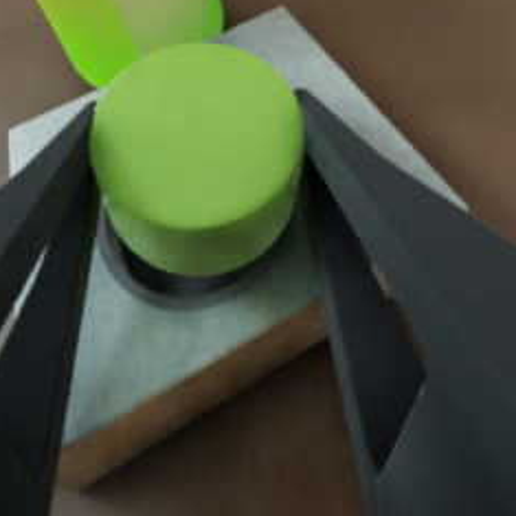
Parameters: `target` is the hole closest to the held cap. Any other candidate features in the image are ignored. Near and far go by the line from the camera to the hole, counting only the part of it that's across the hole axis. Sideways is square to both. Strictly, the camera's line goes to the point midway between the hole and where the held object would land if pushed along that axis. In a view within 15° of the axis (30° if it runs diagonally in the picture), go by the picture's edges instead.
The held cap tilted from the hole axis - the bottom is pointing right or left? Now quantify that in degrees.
left, 9°

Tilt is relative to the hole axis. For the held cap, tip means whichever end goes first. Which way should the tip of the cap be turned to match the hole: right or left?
Right

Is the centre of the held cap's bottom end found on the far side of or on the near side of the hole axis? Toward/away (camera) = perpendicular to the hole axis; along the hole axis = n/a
near side

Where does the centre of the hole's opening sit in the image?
(192, 188)

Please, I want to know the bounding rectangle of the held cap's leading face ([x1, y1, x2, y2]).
[104, 93, 297, 277]

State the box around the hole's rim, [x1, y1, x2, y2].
[104, 109, 285, 296]

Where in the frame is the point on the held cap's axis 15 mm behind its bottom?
(197, 134)

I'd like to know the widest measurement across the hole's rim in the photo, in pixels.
196 px

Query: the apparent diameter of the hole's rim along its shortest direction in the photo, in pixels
172 px

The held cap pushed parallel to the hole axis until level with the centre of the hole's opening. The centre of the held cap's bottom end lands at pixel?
(207, 187)

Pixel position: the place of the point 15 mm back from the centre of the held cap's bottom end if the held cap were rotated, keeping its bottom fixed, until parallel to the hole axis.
(186, 136)

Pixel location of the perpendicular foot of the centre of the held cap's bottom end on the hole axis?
(184, 170)
